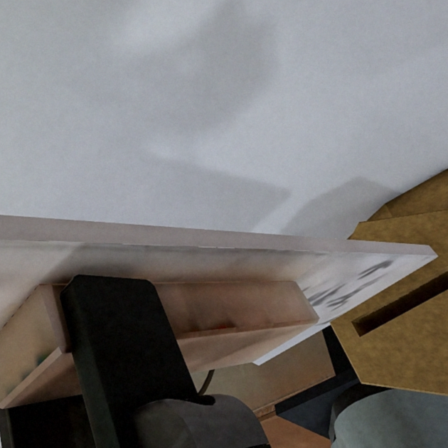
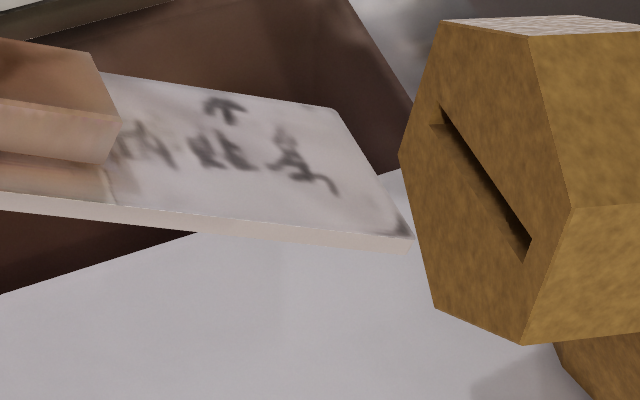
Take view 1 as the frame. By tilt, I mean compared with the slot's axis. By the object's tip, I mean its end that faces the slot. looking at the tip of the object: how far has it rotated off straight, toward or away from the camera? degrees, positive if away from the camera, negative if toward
+10°
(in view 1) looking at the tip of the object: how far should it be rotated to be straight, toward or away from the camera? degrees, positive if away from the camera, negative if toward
-10°
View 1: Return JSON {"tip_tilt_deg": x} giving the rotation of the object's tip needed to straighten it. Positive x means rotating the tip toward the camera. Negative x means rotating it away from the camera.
{"tip_tilt_deg": 10}
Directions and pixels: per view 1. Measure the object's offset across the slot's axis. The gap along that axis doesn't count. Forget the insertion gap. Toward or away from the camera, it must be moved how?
Away from the camera
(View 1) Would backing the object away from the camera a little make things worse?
No
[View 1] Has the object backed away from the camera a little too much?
No
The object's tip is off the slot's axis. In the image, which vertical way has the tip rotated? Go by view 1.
Up
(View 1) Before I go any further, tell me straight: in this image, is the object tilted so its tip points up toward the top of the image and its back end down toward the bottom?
Yes
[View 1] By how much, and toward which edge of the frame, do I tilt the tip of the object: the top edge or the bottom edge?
8° toward the bottom edge
